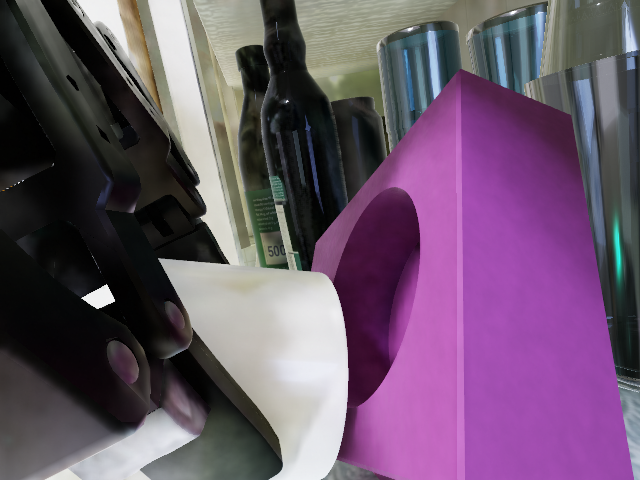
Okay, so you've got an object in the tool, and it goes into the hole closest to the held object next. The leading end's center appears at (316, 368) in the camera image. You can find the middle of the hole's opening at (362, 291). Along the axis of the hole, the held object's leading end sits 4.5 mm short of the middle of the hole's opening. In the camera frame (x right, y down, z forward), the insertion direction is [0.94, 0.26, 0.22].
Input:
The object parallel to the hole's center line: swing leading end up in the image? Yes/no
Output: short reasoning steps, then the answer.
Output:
Leading end at (316, 368)
20 mm back along its center line: (248, 367)
If it were straight, that would be at (250, 354)
The difference has a component of 12.3 px down in the image
At about 3.67 px/mm, that's 12.3 / 3.67 = 3.4 mm
Its tail end leans asin(3.4 / 20) = 10° that way, so its leading end points up in the image
=> No

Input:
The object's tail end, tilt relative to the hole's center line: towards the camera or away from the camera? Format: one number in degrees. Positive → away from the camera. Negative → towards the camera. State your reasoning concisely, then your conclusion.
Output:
Leading end at (316, 368)
20 mm back along its center line: (248, 367)
If it were straight, that would be at (250, 354)
The difference has a component of 0.2 px towards the camera
At about 0.61 px/mm, that's 0.2 / 0.61 = 0.3 mm
Its tail end leans asin(0.3 / 20) = 1° that way, so its leading end points away from the camera
=> -1

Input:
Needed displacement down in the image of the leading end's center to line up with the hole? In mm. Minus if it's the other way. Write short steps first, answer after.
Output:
Leading end at (316, 368), hole at (362, 291)
Gap along the axis ≈ 4.5 mm
Pushed straight in, it lands at (330, 371)
Its miss has a component of 84.8 px down in the image
Scale that way ≈ 3.51 px/mm
Offset = 84.8 / 3.51 = 24.2 mm
=> -24.2

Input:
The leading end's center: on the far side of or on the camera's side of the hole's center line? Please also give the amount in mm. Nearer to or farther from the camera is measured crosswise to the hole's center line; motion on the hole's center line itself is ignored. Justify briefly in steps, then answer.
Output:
Leading end at (316, 368), hole at (362, 291)
Gap along the axis ≈ 4.5 mm
Pushed straight in, it lands at (330, 371)
Its miss has a component of 15.7 px away from the camera
Scale that way ≈ 1.16 px/mm
Offset = 15.7 / 1.16 = 13.5 mm
=> 13.5 mm to the far side
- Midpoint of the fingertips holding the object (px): (241, 390)
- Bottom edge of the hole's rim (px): (339, 404)
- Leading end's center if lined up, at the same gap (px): (347, 287)
